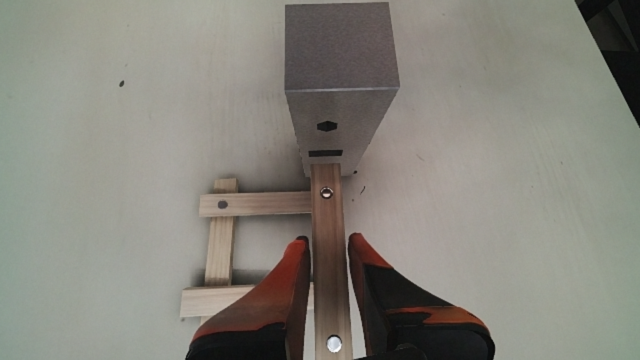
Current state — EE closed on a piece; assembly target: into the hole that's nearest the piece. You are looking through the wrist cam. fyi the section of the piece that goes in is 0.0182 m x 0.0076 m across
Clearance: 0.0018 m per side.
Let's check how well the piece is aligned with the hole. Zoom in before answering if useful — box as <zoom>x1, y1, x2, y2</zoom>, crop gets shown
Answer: <zoom>270, 110, 450, 290</zoom>
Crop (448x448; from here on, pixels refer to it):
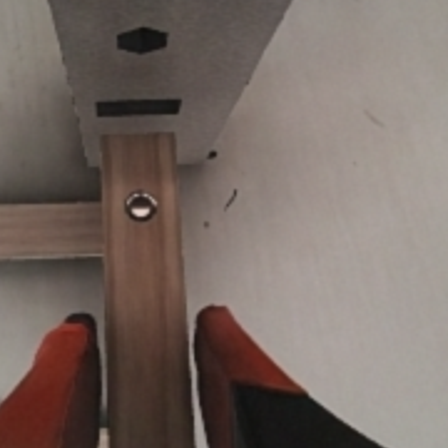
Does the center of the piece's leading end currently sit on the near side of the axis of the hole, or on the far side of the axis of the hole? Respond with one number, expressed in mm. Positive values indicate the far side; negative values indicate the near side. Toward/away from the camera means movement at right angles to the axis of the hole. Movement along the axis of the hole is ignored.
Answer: -3.3
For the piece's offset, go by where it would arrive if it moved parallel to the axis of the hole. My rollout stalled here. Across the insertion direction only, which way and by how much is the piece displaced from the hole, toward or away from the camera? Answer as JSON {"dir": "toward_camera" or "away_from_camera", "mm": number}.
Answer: {"dir": "toward_camera", "mm": 3.3}
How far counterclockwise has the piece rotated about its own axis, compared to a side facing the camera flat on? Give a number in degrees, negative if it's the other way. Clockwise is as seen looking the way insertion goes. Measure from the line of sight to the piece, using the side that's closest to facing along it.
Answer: -2
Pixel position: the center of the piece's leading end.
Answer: (137, 138)
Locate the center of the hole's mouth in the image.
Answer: (137, 108)
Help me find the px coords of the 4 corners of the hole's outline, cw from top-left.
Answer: (94, 101), (182, 98), (178, 114), (96, 116)
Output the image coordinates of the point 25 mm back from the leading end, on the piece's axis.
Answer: (141, 238)
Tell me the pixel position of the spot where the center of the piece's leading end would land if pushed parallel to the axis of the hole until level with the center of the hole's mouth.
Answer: (135, 103)
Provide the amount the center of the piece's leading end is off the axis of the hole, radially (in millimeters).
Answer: 3.3
